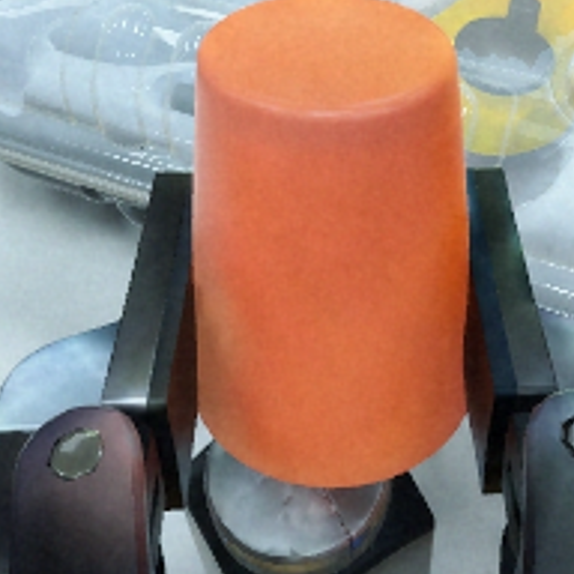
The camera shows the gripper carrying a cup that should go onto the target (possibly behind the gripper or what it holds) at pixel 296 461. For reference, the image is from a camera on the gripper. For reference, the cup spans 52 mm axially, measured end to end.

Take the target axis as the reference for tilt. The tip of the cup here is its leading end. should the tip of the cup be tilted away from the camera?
yes

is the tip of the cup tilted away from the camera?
no

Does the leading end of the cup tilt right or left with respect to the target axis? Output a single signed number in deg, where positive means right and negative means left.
-2.6

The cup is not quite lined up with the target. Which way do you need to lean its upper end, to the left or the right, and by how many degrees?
To the left, 2.6°

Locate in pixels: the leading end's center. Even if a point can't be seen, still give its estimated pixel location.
[333, 361]

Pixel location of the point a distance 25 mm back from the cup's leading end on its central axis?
[331, 225]

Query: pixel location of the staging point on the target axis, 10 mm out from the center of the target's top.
[292, 434]

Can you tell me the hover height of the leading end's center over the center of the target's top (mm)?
28.6

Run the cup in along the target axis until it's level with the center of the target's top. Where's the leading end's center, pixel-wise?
[339, 447]
